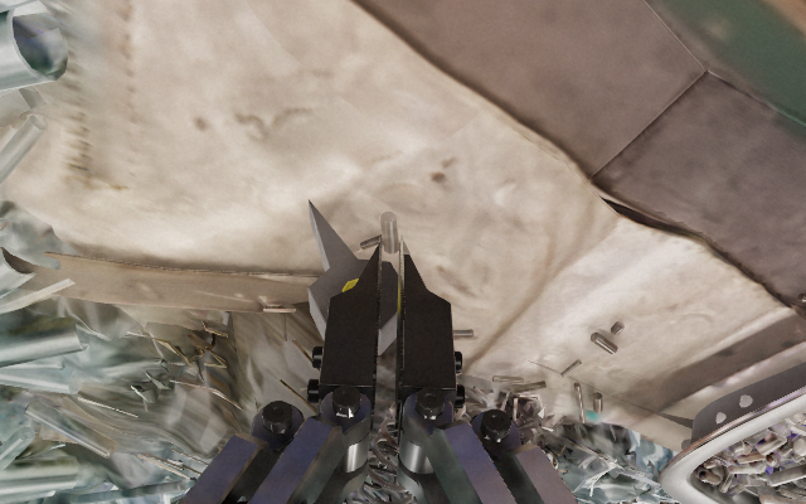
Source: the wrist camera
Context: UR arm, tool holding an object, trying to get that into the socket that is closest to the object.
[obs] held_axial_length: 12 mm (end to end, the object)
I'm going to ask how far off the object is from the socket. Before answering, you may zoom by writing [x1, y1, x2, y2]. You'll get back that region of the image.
[300, 180, 450, 330]
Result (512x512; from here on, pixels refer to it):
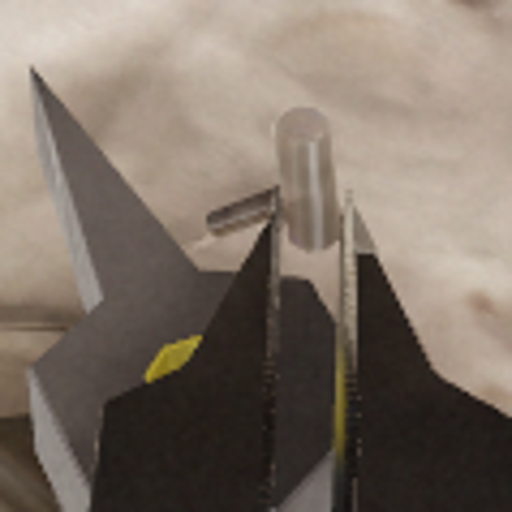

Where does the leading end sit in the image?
(315, 237)

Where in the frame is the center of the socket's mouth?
(205, 381)

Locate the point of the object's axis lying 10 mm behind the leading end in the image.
(303, 143)

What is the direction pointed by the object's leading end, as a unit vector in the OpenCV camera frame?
[0.08, 0.73, 0.67]

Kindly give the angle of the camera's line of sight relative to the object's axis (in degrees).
48°

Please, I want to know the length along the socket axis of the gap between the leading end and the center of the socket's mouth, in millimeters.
13.2 mm

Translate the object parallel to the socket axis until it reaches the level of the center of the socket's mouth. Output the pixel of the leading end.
(312, 345)

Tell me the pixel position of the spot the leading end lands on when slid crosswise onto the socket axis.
(203, 273)

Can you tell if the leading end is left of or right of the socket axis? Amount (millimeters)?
Right, 9.0 mm

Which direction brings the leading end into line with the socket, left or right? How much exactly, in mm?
Left, 9.0 mm

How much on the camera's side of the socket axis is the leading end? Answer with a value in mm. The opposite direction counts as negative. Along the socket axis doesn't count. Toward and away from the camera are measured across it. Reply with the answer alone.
-4.0

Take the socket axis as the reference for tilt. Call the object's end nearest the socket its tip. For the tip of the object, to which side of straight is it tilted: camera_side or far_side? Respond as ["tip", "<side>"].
["tip", "camera_side"]

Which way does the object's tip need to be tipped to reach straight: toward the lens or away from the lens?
Away from the lens, by 4°.

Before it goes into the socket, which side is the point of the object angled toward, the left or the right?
It's angled toward the right.

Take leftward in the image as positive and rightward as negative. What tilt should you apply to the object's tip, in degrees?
6°
